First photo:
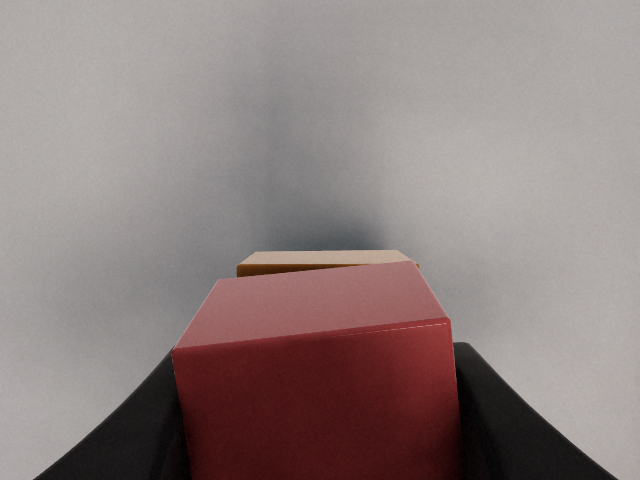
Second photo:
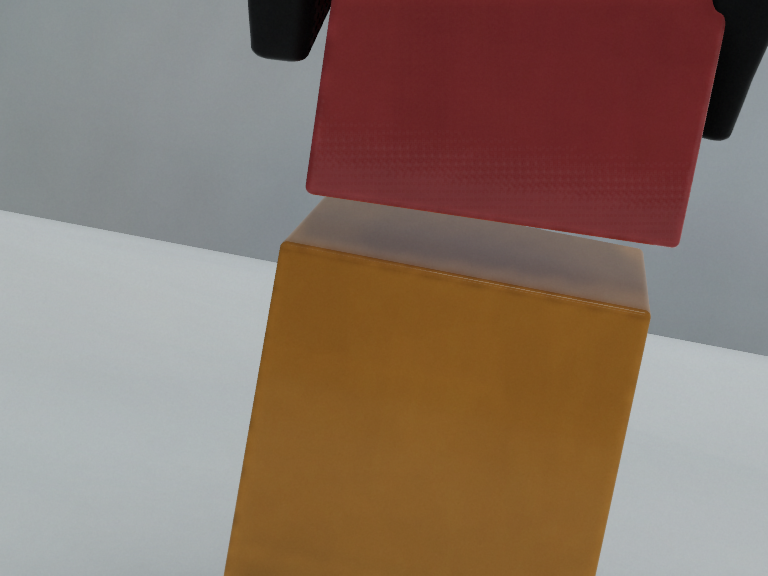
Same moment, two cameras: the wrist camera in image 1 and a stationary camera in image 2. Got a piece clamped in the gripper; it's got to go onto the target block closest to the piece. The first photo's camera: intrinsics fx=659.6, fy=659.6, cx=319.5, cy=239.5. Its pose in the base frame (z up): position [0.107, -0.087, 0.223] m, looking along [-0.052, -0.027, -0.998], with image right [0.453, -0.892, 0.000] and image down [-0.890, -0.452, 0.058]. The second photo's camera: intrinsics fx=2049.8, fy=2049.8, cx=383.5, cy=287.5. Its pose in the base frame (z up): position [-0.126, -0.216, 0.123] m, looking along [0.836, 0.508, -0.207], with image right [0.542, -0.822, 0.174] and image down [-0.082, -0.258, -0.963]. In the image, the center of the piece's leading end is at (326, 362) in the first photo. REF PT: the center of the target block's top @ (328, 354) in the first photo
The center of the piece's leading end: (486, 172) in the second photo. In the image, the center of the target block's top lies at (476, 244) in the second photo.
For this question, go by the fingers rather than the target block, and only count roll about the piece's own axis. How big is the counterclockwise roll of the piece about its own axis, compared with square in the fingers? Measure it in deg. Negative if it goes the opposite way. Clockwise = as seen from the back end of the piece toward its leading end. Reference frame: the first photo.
8
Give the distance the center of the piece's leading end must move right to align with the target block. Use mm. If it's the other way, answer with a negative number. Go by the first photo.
0
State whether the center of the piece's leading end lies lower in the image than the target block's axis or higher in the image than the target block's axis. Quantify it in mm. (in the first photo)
0 mm
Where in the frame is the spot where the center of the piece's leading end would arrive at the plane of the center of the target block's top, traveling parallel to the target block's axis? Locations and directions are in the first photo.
(326, 353)
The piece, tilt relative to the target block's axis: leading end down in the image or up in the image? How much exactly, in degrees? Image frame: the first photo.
up, 7 degrees
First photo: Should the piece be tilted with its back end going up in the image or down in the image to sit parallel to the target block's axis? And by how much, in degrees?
up, 7 degrees
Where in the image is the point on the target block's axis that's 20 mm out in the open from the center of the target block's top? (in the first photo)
(329, 379)
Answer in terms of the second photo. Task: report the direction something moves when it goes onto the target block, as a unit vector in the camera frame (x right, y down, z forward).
[-0.17, 0.96, 0.21]
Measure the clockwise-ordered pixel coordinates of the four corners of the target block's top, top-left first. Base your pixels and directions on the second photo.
(327, 186), (646, 247), (654, 313), (278, 240)
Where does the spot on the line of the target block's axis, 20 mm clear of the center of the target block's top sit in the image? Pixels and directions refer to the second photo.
(508, 73)
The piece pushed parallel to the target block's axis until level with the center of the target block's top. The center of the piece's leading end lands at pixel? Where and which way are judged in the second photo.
(472, 243)
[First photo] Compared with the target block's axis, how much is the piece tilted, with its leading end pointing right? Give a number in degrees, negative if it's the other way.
0
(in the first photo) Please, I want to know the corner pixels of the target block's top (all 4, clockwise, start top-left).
(234, 263), (421, 262), (420, 444), (237, 445)
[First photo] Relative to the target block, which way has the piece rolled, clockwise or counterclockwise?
counterclockwise
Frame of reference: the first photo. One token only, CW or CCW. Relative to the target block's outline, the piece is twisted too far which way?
CCW
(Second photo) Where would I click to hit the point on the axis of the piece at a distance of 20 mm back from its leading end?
(516, 1)
